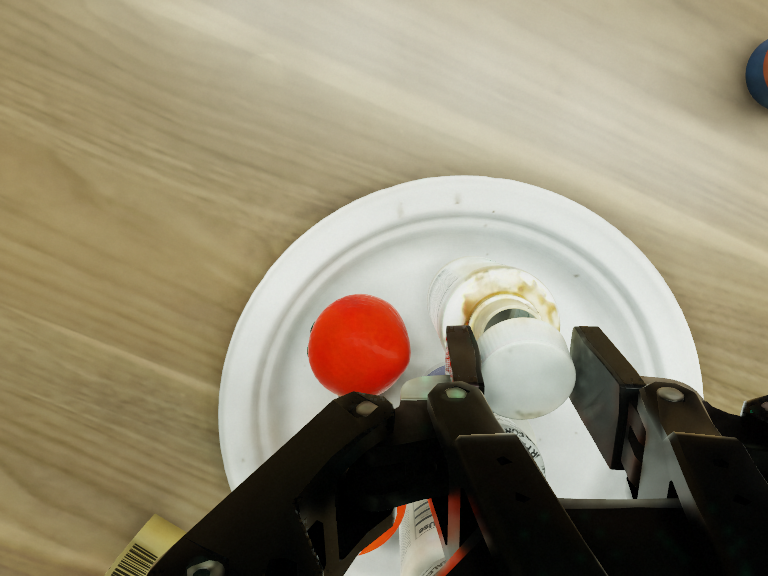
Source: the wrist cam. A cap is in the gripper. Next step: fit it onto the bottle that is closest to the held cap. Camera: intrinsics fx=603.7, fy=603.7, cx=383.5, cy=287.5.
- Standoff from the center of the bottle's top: 20.8 mm
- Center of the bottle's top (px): (513, 338)
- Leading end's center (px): (518, 357)

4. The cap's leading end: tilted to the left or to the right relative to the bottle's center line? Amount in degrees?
0°

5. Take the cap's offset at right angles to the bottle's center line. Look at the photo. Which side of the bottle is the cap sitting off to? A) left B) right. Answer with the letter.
A
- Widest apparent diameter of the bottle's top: 68 px
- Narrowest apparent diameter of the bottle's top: 66 px

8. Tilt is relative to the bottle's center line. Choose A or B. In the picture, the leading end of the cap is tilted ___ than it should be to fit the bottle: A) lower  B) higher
B

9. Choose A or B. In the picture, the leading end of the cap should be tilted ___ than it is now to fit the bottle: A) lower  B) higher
A
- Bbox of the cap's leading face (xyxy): [470, 316, 567, 395]
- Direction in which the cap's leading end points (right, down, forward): [0.01, -0.49, 0.87]
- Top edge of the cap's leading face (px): (523, 316)
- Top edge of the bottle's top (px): (514, 304)
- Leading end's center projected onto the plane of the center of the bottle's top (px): (504, 342)

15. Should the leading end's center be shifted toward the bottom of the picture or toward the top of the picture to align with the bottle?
Up
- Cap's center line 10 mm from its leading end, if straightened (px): (526, 366)
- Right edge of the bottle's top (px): (547, 338)
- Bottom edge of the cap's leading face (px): (513, 395)
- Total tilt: 22°
